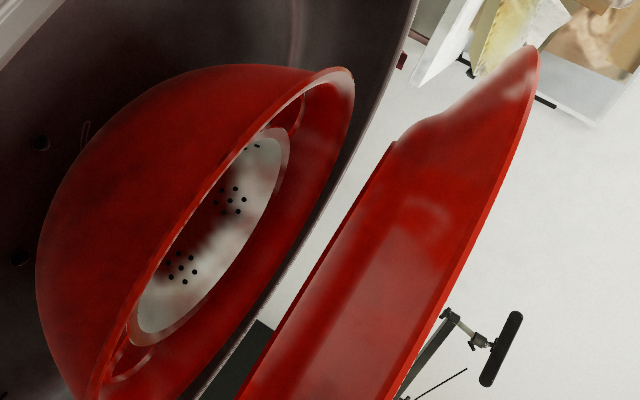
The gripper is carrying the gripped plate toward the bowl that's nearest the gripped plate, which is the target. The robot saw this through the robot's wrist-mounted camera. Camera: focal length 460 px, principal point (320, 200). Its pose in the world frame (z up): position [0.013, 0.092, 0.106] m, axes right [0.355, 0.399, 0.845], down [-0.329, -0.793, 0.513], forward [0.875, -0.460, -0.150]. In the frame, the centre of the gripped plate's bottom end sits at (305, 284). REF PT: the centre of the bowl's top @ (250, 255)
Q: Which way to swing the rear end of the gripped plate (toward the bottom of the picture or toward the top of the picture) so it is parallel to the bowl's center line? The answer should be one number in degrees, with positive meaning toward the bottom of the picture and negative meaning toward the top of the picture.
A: 1

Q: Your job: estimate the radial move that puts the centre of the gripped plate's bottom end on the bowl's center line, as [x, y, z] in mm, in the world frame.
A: [-24.4, 16.0, 0.0]

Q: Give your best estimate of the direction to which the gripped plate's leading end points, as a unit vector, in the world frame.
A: [-0.06, 0.04, -1.00]

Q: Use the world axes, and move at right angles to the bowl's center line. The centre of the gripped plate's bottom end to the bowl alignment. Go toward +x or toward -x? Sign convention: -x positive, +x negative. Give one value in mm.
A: 24

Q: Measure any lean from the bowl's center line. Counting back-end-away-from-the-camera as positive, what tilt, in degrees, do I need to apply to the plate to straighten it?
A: -4 degrees

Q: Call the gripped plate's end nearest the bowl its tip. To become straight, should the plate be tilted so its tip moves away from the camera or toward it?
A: It should be tilted so its tip moves away from the camera.

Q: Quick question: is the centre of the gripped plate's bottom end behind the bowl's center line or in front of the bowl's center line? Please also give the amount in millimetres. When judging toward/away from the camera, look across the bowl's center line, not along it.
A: Behind, 29 mm
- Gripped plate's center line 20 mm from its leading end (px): (343, 308)
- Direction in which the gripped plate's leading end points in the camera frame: [-0.85, -0.52, 0.08]
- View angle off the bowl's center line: 78°
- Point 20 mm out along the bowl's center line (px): (292, 282)
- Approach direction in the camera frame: [-0.85, -0.51, 0.15]
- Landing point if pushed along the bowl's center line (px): (264, 258)
